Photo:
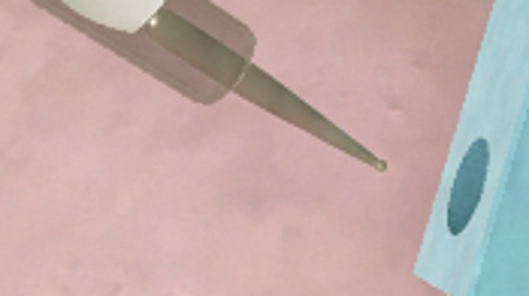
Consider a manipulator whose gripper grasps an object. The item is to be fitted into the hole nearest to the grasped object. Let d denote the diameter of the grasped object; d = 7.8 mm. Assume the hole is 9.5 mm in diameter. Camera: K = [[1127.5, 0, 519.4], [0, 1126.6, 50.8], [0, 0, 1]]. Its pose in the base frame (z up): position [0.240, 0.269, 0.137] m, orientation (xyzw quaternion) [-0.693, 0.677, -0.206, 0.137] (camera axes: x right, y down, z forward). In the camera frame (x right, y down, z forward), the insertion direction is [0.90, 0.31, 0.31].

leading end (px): (385, 168)
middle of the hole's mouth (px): (467, 185)
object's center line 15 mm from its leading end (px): (249, 81)
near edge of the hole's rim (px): (482, 190)
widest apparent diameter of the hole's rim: 102 px
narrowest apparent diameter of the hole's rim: 31 px
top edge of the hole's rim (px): (482, 137)
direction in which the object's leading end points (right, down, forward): [0.72, 0.54, 0.43]

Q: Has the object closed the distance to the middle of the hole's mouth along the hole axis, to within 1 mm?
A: no
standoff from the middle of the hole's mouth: 8 mm
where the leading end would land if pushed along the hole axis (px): (466, 193)

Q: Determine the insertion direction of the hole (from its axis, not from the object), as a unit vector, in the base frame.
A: [-0.13, -0.94, -0.33]

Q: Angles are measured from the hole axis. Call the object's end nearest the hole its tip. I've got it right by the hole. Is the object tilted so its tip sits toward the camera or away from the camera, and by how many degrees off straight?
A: Tip away from the camera, 10.7°

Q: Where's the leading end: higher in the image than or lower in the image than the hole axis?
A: lower

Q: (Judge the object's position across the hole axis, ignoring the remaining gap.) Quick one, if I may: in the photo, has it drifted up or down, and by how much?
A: Down, 1 mm

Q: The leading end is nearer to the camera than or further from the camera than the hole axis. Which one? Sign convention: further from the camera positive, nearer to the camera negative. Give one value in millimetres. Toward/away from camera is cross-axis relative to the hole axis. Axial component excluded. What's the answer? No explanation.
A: 0

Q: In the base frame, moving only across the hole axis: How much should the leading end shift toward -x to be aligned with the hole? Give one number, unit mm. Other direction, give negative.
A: -1

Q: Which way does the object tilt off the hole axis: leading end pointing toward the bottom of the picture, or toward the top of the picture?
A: down

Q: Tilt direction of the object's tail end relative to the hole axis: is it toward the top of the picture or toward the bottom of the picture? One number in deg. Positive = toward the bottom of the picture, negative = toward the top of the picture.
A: -14.6

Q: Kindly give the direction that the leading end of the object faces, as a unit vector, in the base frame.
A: [-0.28, -0.78, -0.56]
